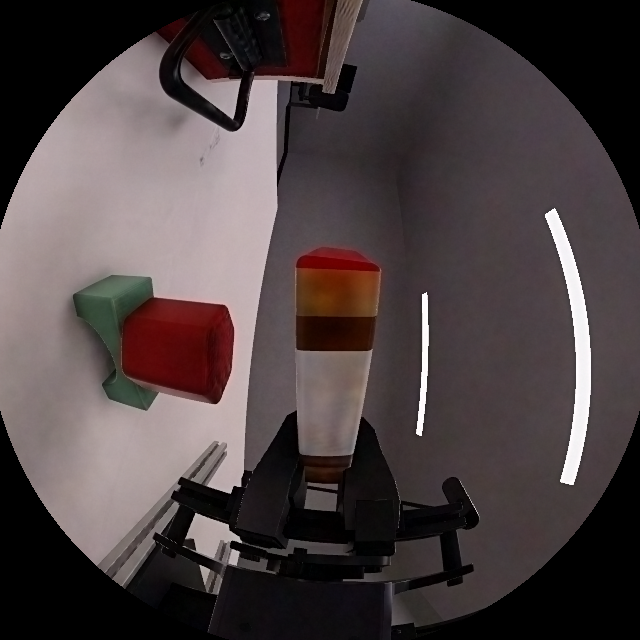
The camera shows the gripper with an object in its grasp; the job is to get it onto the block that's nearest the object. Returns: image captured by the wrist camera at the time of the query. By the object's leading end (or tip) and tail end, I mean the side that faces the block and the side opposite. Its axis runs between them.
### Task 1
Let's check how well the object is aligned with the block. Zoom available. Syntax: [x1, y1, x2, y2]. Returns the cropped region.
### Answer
[80, 220, 400, 540]
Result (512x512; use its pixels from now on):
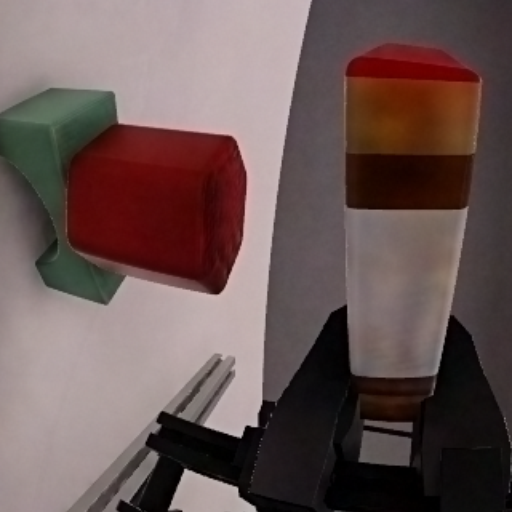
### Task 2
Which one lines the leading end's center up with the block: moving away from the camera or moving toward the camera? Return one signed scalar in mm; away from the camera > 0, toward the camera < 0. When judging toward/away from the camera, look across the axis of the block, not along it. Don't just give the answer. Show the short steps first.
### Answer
Leading end at (364,229), block at (228,216)
Gap along the axis ≈ 34.9 mm
Pushed straight on, it lands at (206,210)
Its miss has a component of 22.7 px toward the camera
Scale that way ≈ 1.24 px/mm
Offset = 22.7 / 1.24 = 18.3 mm
Final answer: 18.3
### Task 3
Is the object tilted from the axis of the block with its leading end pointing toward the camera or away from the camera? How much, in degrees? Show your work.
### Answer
If it were straight, the object would be seen about 95° from end-on
It's seen about 84° from end-on
Its tail end leans 95 - 84 = 11° toward the camera, so its leading end points away from the camera
Final answer: 11° away
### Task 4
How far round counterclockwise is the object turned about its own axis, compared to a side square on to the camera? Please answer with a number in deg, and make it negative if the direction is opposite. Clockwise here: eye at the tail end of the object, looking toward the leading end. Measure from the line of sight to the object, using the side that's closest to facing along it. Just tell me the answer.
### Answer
33
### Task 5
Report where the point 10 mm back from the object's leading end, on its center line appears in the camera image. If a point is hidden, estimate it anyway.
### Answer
(410,233)
